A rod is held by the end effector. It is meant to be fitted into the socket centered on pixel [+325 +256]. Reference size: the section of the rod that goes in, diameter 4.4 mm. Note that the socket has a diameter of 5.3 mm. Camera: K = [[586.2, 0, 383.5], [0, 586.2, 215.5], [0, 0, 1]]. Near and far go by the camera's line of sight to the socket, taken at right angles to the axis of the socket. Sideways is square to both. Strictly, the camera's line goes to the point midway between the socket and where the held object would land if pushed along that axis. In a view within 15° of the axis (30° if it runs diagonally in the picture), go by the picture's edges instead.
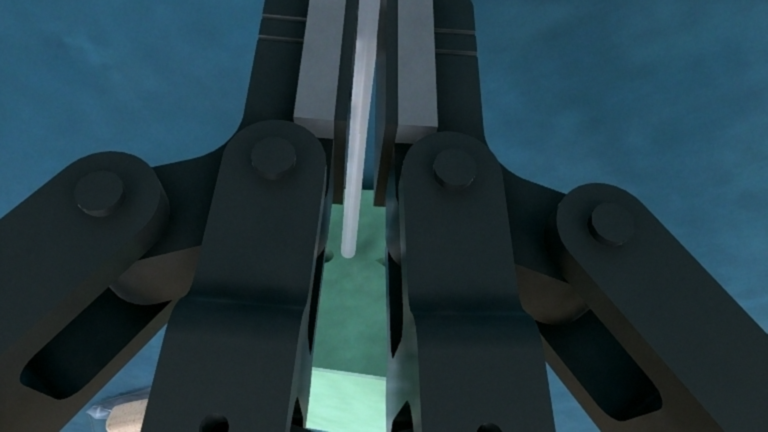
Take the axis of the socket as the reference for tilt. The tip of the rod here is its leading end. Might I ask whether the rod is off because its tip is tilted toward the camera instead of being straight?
No
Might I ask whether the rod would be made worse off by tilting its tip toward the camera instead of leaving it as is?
No
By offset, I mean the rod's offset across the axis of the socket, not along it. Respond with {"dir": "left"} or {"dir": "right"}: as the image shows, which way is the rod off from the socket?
{"dir": "right"}
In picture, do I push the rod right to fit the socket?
No
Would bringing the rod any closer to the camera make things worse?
Yes
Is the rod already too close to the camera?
Yes
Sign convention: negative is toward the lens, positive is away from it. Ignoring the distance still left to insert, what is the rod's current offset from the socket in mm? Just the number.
-5.2
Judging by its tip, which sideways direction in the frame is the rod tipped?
Left
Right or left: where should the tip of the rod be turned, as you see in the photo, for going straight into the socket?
right
